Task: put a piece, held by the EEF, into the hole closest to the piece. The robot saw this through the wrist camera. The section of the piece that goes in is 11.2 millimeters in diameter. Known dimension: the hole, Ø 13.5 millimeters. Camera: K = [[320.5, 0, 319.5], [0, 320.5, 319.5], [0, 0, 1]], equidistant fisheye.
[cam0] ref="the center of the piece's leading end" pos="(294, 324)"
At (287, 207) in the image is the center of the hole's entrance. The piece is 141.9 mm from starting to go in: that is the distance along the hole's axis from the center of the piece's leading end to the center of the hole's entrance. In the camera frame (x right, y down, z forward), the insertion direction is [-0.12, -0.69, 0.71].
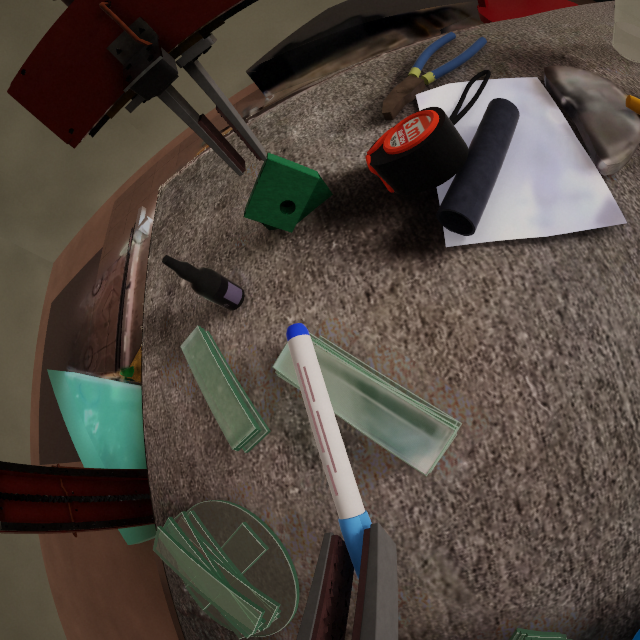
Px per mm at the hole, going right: 1.2

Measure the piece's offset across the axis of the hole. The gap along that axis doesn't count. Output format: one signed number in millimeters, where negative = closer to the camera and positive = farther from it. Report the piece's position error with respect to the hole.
-2.1
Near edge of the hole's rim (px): (286, 200)
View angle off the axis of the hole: 24°
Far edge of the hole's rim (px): (288, 214)

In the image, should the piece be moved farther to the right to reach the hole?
Yes

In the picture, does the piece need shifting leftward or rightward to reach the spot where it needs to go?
It needs shifting rightward.

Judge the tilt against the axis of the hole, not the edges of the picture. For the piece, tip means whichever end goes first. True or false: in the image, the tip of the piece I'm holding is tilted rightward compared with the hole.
False

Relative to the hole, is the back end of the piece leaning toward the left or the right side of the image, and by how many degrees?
Toward the right side, 9 degrees
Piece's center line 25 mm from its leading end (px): (308, 371)
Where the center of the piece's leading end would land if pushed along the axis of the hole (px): (284, 205)

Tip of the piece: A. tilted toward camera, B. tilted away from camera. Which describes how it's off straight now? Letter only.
A

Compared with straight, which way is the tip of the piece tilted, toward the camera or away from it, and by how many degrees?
Toward the camera, 19°
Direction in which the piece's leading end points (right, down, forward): [-0.28, -0.86, 0.42]
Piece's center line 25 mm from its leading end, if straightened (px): (298, 364)
